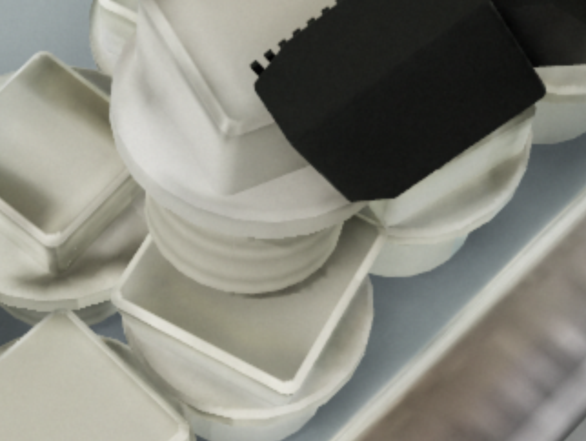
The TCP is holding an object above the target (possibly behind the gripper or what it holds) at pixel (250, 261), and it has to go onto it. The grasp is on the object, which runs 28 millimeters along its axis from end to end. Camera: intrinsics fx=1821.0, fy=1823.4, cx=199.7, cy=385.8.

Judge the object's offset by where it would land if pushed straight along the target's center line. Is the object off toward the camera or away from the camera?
away from the camera
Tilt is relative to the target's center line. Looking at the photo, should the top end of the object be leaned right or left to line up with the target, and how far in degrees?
Left, 4°
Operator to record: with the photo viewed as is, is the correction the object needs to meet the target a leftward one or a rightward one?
Rightward
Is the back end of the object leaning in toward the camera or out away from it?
away
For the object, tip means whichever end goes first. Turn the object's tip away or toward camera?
away
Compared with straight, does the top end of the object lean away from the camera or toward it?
away
